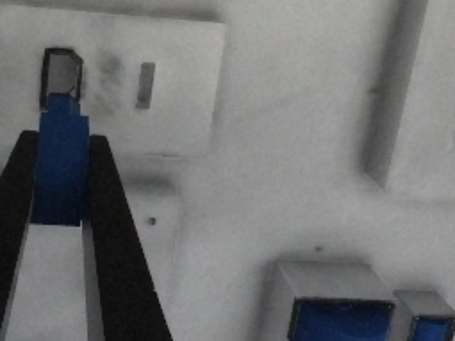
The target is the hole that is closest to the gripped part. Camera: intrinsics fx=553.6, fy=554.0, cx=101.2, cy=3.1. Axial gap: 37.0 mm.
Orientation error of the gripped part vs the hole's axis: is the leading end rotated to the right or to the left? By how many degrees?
right, 2°
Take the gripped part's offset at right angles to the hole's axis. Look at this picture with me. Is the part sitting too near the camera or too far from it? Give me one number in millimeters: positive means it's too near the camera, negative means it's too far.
+2.8 mm
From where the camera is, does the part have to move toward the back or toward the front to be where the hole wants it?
back
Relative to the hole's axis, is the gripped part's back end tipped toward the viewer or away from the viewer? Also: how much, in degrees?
away, 15°
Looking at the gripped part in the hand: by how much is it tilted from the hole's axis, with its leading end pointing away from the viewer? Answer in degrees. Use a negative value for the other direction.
-15
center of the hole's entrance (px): (62, 81)
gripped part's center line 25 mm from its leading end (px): (59, 189)
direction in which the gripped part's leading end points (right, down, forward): [-0.03, -0.47, 0.88]
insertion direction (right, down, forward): [-0.07, -0.22, 0.97]
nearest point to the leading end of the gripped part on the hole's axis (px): (62, 128)
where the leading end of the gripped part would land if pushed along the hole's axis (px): (62, 73)
